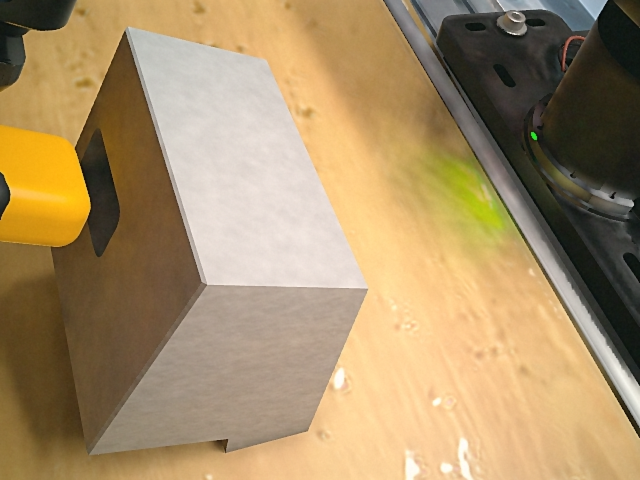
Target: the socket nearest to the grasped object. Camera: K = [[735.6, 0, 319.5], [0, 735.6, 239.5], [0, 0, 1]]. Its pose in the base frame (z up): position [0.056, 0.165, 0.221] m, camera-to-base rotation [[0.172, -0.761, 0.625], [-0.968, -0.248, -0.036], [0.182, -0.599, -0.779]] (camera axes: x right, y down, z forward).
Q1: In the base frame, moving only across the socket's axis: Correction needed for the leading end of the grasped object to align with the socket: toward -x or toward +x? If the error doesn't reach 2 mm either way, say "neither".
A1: neither

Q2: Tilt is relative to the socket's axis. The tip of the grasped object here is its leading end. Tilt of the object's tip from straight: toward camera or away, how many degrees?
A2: Away, 1.8°

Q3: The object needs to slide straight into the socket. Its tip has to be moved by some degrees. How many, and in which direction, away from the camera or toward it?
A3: 1.8 degrees, toward the camera.

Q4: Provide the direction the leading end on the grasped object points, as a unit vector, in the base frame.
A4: [0.44, -0.80, -0.41]

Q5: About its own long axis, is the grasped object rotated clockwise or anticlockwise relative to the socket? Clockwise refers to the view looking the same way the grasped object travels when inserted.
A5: Anticlockwise

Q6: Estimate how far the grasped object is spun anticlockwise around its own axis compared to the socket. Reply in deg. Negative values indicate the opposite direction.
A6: +6.9

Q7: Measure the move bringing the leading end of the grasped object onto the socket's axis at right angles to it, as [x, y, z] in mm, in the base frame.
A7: [0.8, 0.3, 0.3]

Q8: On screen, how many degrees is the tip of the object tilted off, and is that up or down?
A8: 2.9°, down

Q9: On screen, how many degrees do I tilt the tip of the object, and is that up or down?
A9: 2.9°, up

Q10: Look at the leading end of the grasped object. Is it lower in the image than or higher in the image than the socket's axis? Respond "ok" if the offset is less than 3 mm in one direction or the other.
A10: ok
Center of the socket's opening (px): (97, 192)
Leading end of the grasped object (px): (78, 193)
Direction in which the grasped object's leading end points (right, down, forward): [0.78, 0.11, 0.62]
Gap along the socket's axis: 5.2 mm
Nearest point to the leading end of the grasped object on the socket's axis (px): (78, 190)
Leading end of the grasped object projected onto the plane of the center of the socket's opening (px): (97, 195)
